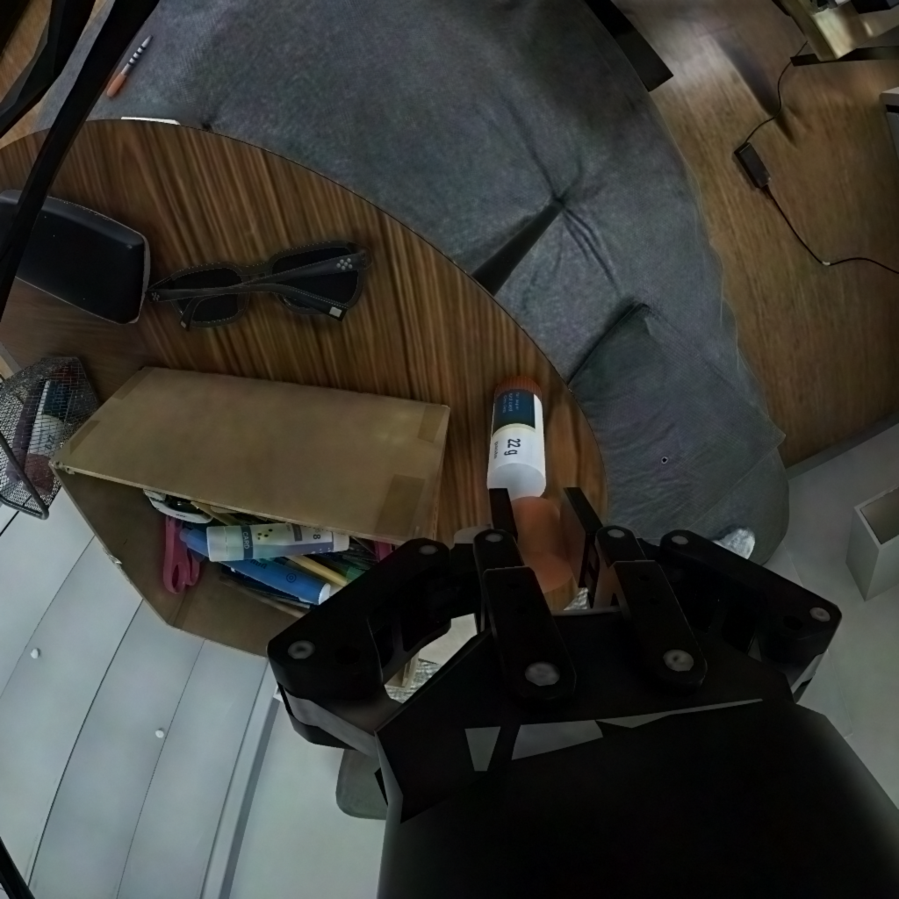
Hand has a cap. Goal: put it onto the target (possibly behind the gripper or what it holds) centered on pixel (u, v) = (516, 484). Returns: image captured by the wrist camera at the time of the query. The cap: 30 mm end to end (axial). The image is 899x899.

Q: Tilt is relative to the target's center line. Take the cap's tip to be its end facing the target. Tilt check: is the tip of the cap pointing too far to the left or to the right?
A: left
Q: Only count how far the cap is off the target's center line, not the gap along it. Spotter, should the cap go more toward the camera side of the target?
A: No
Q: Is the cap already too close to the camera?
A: Yes
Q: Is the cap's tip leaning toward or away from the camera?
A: It's leaning away from the camera.
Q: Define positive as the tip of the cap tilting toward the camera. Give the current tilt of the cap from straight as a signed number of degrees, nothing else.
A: -6
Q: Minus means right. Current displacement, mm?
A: -5 mm
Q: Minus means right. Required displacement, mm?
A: 5 mm
